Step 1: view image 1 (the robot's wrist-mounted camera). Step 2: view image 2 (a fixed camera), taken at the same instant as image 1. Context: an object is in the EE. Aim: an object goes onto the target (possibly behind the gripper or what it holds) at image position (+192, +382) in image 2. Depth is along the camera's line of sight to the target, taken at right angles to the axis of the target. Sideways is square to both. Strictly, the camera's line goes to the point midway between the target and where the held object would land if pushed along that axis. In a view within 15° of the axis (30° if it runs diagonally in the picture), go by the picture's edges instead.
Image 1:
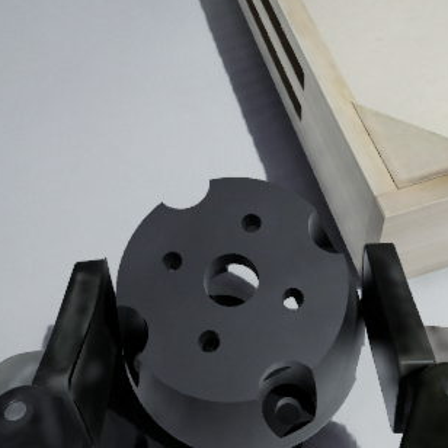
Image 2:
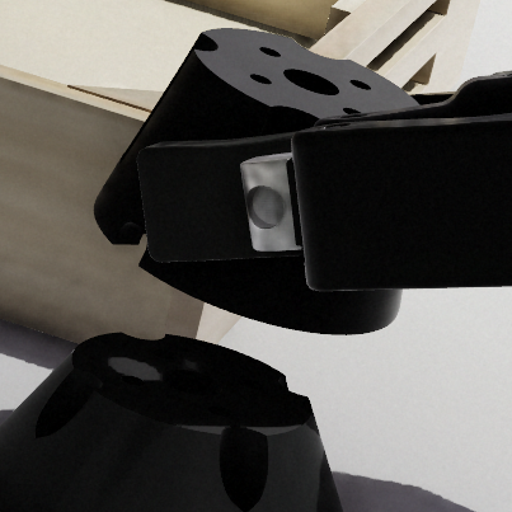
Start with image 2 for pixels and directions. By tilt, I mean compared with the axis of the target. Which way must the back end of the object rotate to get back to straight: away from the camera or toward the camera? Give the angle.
Away from the camera, 2°

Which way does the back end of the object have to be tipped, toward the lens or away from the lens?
Away from the lens

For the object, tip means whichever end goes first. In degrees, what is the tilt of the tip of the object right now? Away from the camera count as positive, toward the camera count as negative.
+2°

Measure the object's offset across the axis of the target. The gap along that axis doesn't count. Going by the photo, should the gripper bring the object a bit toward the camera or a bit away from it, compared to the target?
A bit toward the camera, 19 mm.

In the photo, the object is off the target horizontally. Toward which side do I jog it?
The left side

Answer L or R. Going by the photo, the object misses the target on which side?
R

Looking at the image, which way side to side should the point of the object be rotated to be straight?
Right

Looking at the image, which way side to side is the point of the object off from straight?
Left
